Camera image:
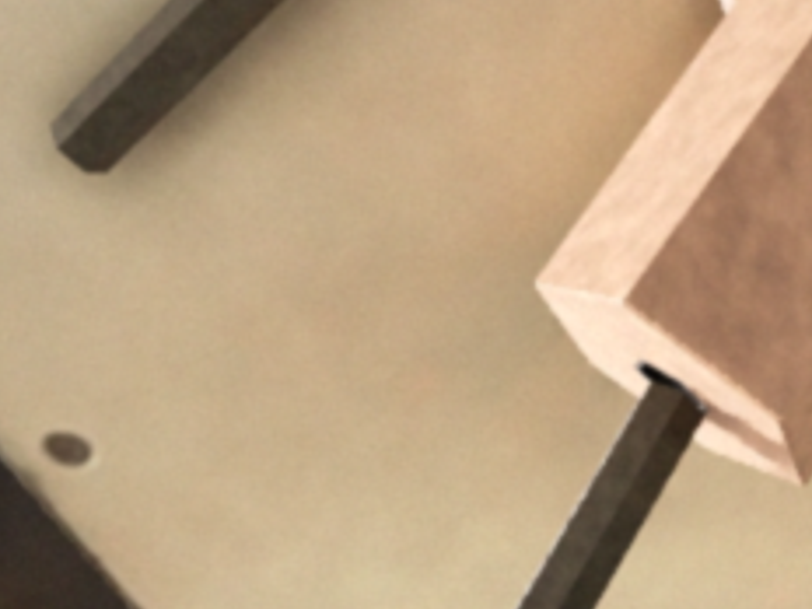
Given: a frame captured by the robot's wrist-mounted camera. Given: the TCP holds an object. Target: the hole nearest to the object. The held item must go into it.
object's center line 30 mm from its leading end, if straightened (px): [551, 576]
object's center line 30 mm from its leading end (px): [568, 584]
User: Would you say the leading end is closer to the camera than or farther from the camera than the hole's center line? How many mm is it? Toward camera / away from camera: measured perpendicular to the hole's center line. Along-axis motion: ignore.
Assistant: Hard to tell from this view: probably between 7 mm closer and 3 mm farther. A closer look or another angle would help.
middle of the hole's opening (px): [671, 388]
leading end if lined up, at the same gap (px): [663, 399]
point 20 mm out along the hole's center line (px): [590, 501]
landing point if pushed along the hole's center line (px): [682, 391]
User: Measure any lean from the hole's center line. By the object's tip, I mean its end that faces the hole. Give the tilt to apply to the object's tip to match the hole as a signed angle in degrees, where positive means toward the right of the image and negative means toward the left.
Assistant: +5°
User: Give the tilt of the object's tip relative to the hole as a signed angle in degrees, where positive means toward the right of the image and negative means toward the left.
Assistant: -5°
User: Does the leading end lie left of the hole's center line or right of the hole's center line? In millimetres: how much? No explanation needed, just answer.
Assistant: right, 2 mm
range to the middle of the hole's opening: 14.3 cm
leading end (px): [674, 402]
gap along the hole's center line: 2 mm
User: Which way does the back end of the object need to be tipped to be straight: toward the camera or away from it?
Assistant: The back end needs to be tipped away from the camera.
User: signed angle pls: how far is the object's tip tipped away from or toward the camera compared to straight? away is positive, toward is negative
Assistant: +9°
